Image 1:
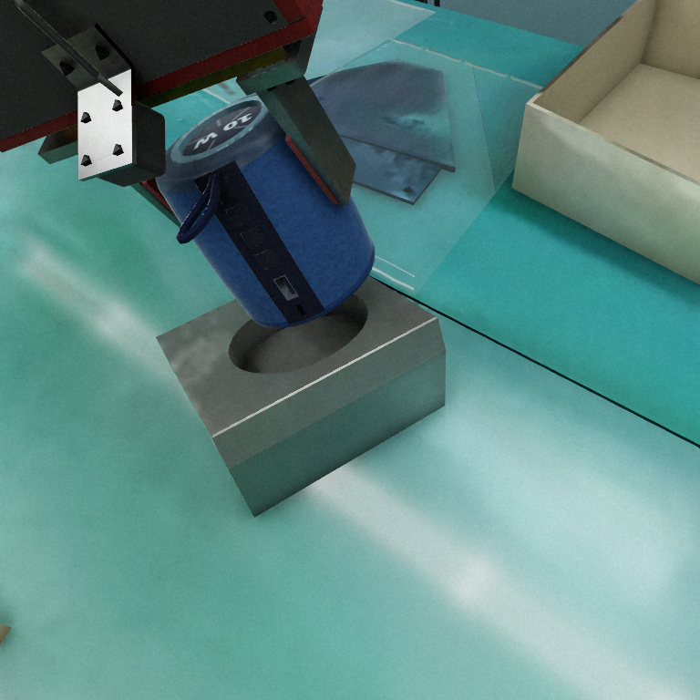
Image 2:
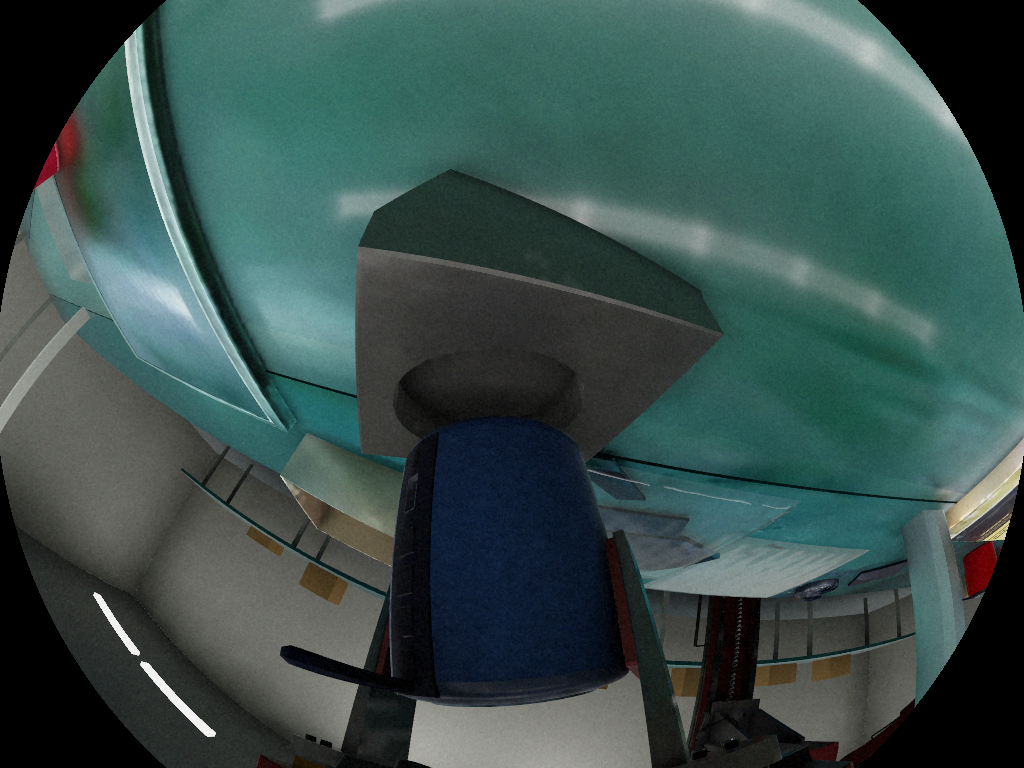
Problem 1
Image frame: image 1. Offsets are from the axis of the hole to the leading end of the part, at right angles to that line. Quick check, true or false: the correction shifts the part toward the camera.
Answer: True

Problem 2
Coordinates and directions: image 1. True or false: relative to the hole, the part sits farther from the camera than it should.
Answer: True

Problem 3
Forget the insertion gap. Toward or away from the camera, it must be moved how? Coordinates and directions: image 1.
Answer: Toward the camera

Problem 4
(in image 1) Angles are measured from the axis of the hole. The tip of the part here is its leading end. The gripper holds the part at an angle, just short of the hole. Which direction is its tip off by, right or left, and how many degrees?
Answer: Right, 10 degrees

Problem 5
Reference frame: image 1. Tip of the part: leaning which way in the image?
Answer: Right

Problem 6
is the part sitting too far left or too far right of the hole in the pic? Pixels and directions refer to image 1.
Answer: too far right

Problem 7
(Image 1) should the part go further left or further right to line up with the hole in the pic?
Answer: further left

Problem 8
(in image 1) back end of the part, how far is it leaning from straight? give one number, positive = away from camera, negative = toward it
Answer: -6°

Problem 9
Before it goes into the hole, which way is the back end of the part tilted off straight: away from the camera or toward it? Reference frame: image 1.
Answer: The back end is tilted 6° toward the camera.
